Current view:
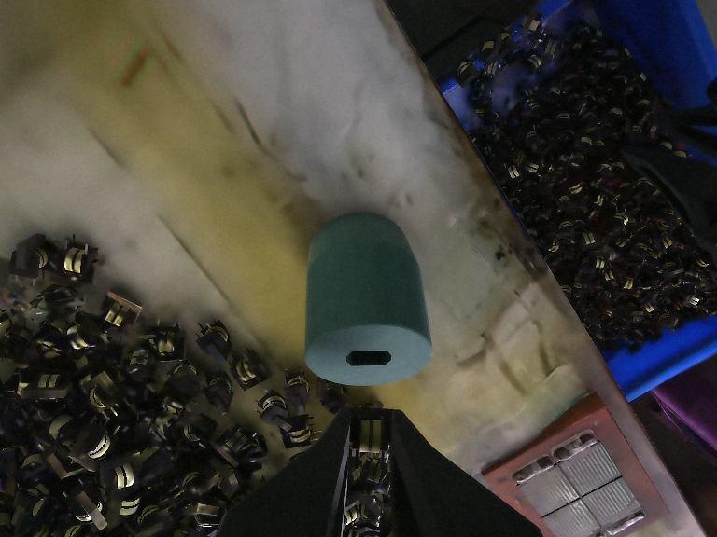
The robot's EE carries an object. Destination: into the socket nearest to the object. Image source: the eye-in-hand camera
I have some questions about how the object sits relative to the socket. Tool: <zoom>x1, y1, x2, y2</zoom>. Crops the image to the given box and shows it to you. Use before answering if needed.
<zoom>240, 300, 440, 500</zoom>
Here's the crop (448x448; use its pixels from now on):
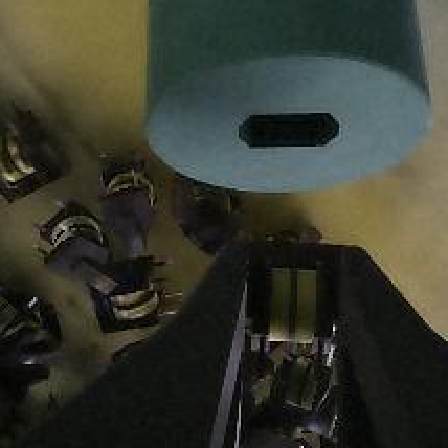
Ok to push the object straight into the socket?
Not yet. Swing the object's back end 5° to the right and 4° nearer to the camera, pivoting on its leading end. Move the object 5 mm nearer to the camera. Then push it straight in.
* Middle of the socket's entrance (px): (288, 130)
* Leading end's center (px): (293, 245)
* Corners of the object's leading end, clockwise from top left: (244, 239), (344, 244), (342, 251), (243, 246)
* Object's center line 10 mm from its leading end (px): (291, 313)
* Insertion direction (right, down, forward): [-0.04, -0.78, 0.62]
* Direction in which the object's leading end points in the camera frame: [0.05, -0.83, 0.56]
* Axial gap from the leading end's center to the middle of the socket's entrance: 16 mm
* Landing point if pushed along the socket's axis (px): (287, 147)
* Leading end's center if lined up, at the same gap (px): (295, 230)
